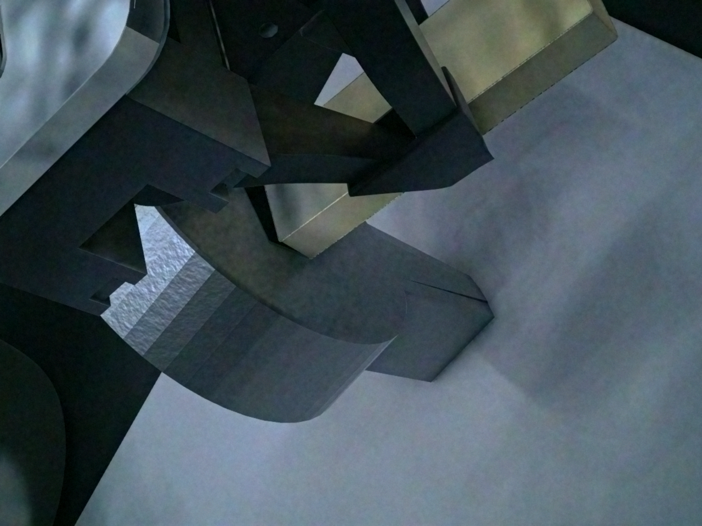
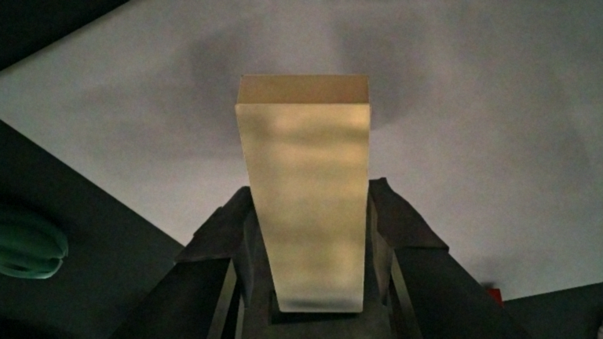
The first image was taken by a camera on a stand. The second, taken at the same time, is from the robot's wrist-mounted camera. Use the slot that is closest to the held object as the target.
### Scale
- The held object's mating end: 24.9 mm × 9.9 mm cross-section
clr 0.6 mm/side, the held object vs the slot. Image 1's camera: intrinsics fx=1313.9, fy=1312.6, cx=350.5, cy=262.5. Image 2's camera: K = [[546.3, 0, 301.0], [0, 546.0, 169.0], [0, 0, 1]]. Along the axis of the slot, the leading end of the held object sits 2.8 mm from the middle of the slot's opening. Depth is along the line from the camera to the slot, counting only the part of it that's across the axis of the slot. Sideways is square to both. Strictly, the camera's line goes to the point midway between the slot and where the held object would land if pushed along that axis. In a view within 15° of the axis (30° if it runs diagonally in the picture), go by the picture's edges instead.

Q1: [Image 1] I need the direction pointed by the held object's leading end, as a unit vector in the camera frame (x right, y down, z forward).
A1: [-0.75, 0.54, 0.38]
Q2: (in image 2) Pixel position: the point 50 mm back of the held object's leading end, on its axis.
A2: x=312, y=185
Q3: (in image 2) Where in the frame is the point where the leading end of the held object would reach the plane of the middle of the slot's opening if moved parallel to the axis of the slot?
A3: x=323, y=302
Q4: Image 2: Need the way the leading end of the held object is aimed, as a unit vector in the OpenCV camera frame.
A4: [0.07, 0.70, 0.71]
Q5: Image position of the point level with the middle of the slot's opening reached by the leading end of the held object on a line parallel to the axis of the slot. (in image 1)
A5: x=274, y=218
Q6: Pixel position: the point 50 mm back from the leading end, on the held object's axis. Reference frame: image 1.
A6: x=467, y=68
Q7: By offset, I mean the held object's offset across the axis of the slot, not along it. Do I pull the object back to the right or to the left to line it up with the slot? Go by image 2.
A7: left
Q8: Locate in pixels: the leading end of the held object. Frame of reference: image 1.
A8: x=282, y=209
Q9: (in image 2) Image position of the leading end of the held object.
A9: x=321, y=298
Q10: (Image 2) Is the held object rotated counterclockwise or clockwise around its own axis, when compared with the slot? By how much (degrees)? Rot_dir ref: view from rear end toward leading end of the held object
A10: Clockwise, 1.3°
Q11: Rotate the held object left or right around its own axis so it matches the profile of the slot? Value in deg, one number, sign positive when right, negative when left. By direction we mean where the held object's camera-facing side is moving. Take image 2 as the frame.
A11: 1.3
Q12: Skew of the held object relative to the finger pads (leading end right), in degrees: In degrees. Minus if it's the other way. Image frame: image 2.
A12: 1.0
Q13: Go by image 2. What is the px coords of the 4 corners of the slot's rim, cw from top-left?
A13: x=272, y=290, x=353, y=282, x=355, y=316, x=271, y=324
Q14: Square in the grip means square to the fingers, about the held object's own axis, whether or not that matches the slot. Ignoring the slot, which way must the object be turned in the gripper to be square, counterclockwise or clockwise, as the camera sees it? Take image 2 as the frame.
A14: It must be turned counterclockwise in the gripper.
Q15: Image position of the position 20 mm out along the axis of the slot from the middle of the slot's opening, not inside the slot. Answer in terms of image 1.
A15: x=326, y=140
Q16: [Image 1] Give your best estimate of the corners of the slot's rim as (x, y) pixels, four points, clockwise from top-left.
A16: x=232, y=162, x=270, y=178, x=308, y=255, x=269, y=241
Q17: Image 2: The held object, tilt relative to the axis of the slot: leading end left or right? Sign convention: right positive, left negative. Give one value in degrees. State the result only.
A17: -10.9
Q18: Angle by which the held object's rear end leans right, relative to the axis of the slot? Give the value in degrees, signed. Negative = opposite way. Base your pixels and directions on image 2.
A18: 10.9
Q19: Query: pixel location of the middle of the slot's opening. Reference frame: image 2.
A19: x=312, y=303
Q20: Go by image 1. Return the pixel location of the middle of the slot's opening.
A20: x=269, y=208
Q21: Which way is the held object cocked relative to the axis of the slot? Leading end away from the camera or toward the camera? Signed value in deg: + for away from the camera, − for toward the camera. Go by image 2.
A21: -3.3
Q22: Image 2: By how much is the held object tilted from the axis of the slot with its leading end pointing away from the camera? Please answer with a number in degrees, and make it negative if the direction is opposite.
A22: -3.3
